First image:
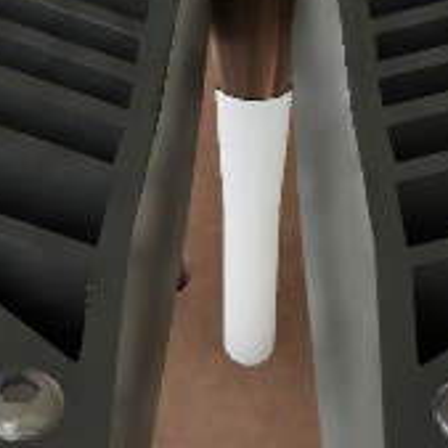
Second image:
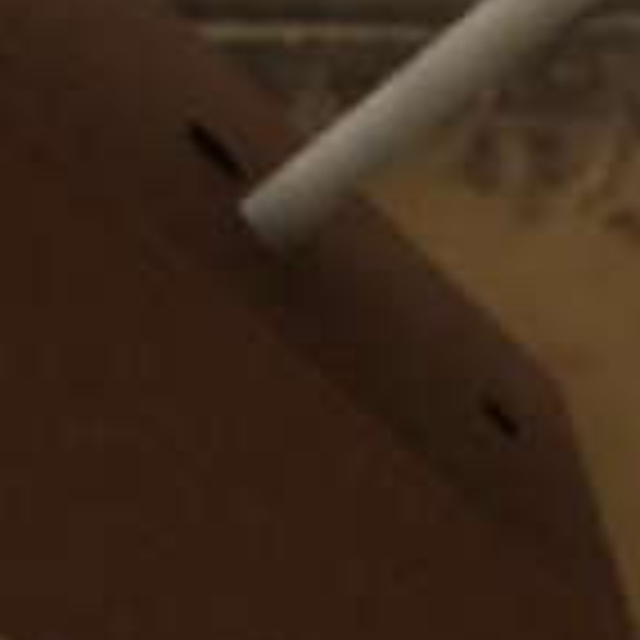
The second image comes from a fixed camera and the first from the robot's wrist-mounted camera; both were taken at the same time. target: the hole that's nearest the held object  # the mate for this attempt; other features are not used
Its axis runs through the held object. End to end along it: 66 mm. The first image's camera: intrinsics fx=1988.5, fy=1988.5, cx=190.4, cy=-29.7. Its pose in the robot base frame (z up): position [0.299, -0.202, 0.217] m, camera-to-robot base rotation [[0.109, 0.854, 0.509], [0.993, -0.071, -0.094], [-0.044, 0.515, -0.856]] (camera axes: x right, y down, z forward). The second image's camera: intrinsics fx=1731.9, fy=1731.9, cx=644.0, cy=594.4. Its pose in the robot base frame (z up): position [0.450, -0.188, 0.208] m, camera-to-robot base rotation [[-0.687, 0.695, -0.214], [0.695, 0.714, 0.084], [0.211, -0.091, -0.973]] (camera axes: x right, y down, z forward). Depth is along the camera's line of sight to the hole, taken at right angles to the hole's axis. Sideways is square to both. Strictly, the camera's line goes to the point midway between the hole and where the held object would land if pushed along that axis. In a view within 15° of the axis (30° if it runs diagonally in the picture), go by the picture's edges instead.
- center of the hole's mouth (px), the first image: (159, 269)
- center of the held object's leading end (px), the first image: (249, 344)
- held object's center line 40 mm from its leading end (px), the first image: (253, 85)
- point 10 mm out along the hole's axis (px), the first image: (154, 225)
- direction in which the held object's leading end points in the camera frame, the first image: [0.02, 0.64, 0.77]
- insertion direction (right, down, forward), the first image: [0.04, 0.53, 0.85]
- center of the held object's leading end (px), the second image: (259, 229)
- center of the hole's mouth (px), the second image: (215, 152)
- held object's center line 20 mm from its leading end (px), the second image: (466, 57)
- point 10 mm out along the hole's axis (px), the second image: (306, 66)
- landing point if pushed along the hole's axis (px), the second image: (250, 238)
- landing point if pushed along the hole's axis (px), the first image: (249, 348)

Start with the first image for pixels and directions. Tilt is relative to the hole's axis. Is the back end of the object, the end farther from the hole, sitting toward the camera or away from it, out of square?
Away from it

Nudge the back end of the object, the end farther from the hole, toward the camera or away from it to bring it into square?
Toward the camera

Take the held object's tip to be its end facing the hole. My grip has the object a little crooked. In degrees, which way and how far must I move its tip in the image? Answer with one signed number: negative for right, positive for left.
-2°

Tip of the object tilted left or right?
Left

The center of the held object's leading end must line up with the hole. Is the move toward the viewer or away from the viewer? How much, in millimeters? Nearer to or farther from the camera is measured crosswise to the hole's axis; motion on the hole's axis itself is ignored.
away, 8.6 mm

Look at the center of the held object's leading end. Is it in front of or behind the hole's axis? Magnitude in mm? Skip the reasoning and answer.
in front, 8.6 mm

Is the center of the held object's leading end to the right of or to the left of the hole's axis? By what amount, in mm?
right, 7.8 mm

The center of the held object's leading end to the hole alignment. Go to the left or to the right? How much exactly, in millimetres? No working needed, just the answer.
left, 7.8 mm

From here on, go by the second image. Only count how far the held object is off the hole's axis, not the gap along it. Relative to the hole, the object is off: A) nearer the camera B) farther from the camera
A

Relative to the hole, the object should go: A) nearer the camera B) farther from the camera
B
